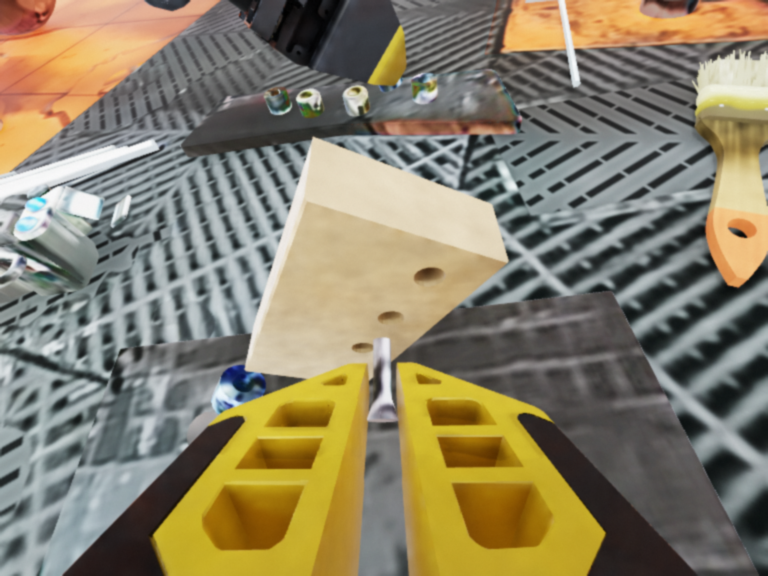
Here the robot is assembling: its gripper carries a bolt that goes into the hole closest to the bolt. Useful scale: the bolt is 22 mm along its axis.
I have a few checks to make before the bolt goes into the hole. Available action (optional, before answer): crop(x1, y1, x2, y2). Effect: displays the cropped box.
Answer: crop(310, 260, 470, 420)
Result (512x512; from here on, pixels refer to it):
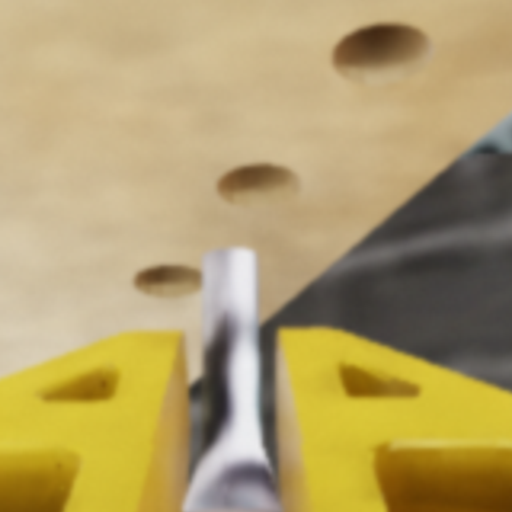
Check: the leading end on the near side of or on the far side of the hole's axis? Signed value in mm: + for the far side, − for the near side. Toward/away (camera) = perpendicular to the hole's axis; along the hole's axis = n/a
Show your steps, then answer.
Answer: Leading end at (229, 257), hole at (259, 186)
Gap along the axis ≈ 4.4 mm
Pushed straight in, it lands at (228, 214)
Its miss has a component of 26.9 px to the far side
Scale that way ≈ 5.3 px/mm
Offset = 26.9 / 5.3 = 5.1 mm
So: 5.1
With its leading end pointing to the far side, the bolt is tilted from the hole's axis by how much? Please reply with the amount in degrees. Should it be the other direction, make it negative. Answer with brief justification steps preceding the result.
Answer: If it were straight, the bolt would be seen about 64° from end-on
It's seen about 72° from end-on
Its back end leans 72 - 64 = 8° to the far side, so its leading end points to the near side
So: -8
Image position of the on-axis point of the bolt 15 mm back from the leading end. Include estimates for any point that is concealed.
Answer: (231, 426)
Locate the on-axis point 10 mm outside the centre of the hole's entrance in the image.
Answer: (263, 289)
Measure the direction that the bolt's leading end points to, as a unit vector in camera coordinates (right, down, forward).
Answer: [-0.01, -0.89, 0.45]
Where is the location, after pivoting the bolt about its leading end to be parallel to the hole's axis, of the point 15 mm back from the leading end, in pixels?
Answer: (233, 420)
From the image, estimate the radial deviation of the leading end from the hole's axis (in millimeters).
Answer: 5.8
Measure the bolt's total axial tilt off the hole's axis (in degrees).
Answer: 8
